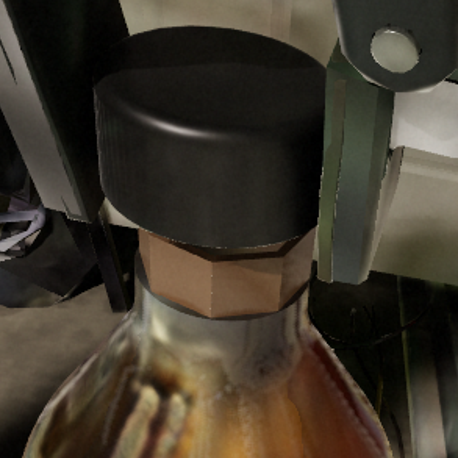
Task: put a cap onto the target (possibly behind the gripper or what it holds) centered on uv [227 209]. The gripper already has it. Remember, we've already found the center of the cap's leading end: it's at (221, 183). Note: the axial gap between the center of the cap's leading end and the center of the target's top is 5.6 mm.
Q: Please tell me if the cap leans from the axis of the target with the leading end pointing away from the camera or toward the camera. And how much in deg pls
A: Toward, 1°
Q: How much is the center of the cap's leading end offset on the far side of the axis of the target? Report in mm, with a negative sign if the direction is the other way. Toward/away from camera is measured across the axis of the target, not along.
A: -2.4
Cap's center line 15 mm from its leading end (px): (222, 76)
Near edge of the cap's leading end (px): (218, 250)
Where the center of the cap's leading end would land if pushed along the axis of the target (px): (220, 218)
